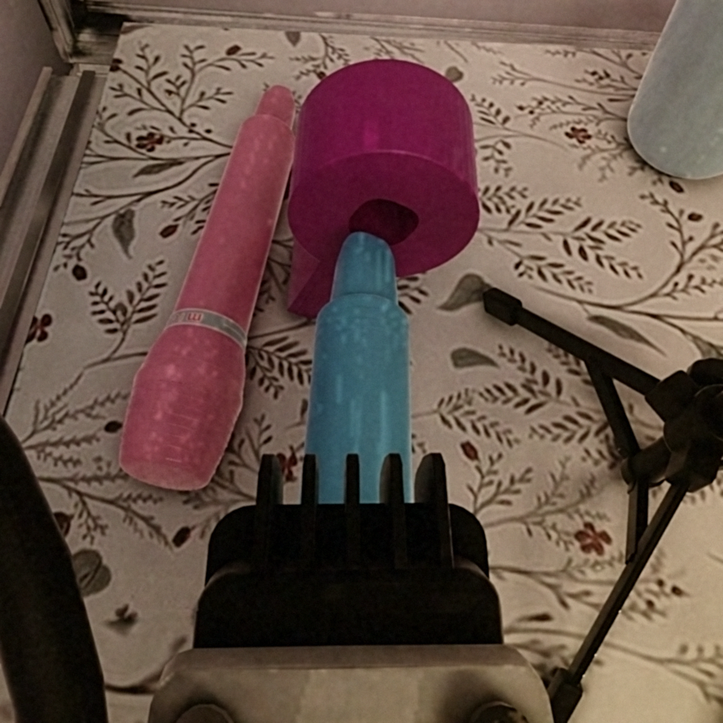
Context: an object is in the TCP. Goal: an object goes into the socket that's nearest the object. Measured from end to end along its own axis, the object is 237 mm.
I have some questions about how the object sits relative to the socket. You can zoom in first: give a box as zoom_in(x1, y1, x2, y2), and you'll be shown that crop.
zoom_in(200, 50, 580, 430)
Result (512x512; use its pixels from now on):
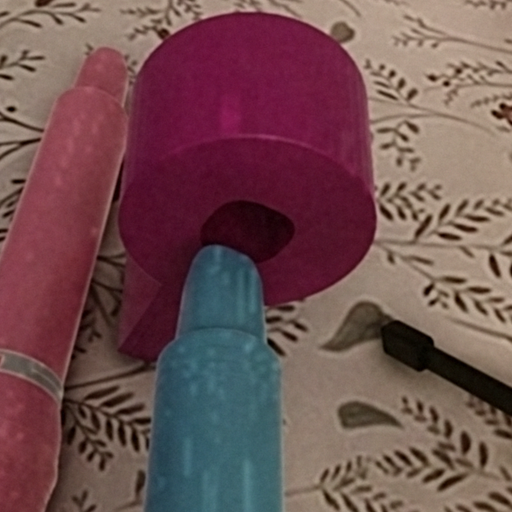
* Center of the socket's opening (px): (246, 233)
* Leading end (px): (223, 263)
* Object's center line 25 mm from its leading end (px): (220, 334)
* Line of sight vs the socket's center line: 50°
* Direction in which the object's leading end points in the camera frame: [0.03, -0.85, 0.53]
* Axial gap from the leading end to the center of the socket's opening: 15.2 mm
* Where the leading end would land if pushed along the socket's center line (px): (224, 221)
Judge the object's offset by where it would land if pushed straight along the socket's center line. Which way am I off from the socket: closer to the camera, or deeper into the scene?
Closer to the camera.
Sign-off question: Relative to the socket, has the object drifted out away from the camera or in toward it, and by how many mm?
In toward the camera, 5.0 mm
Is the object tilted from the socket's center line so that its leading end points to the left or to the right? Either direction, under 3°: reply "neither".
neither
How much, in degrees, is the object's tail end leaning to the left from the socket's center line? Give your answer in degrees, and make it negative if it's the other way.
0
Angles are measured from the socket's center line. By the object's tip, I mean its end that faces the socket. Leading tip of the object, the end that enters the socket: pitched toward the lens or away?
Away
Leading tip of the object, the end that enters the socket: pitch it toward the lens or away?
Toward the lens
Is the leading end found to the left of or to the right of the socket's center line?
Left
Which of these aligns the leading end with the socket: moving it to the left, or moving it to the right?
Right
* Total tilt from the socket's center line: 5°
